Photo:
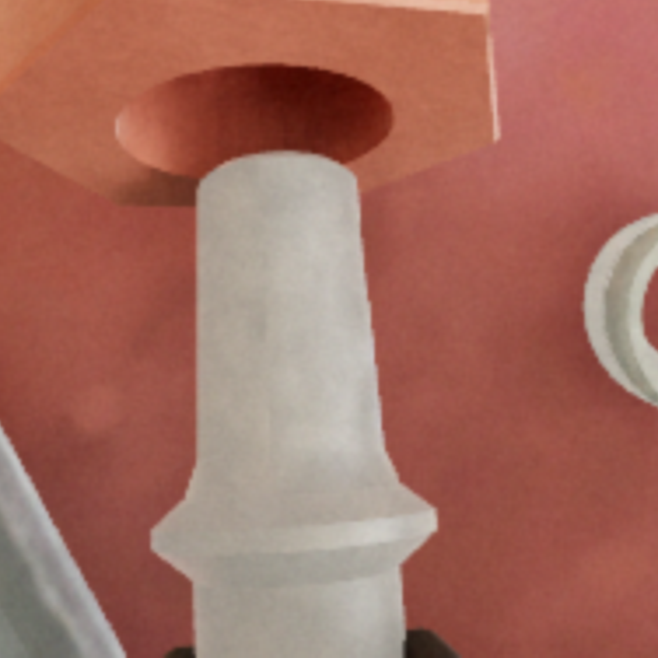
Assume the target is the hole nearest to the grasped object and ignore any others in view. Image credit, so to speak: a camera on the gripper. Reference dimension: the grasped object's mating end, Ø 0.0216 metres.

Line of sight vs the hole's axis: 66°
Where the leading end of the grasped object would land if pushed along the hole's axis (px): (276, 174)
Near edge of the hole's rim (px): (251, 64)

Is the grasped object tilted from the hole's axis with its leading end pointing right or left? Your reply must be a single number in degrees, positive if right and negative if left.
0

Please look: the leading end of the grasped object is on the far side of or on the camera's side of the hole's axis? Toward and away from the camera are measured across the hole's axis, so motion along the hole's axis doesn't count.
Far side

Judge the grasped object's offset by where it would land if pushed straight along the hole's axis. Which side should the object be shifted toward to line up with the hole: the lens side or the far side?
the lens side
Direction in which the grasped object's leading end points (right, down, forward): [-0.07, -0.91, 0.41]

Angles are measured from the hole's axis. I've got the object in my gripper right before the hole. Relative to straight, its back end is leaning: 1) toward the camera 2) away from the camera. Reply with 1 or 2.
1

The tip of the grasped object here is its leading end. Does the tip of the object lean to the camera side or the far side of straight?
It leans to the far side, by 2°.
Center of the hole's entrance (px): (257, 133)

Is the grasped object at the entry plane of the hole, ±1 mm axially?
Yes
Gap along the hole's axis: 0.7 mm
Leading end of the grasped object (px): (277, 180)
